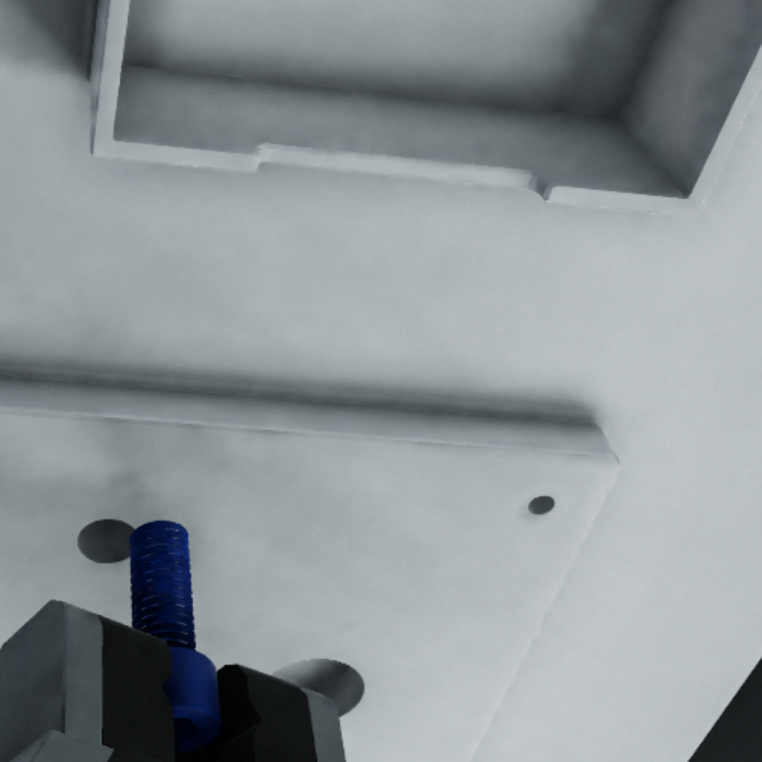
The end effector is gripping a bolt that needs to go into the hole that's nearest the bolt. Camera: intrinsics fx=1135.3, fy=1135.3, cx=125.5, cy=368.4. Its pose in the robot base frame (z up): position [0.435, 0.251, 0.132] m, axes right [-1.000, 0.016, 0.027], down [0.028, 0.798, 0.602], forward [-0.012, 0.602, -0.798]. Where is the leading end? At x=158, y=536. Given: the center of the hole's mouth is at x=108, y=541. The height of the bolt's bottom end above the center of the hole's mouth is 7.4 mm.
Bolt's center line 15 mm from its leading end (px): x=163, y=633
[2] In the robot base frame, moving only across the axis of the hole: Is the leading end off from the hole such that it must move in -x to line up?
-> No
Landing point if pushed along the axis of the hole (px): x=156, y=499
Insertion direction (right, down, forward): [-0.03, -0.60, 0.80]
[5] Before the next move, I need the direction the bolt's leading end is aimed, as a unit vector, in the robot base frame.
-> [-0.01, -0.16, -0.99]
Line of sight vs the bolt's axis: 55°
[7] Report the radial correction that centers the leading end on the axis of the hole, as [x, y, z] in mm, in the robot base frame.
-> [7.1, 8.3, 0.0]
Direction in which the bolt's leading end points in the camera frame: [-0.02, -0.72, 0.69]
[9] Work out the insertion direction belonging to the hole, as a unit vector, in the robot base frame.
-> [0.00, 0.00, -1.00]
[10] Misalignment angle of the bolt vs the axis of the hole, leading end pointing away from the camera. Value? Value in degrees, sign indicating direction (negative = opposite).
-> -9
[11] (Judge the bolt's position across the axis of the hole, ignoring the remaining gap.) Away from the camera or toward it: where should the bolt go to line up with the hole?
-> Away from it
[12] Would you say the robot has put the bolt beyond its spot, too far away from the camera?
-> No
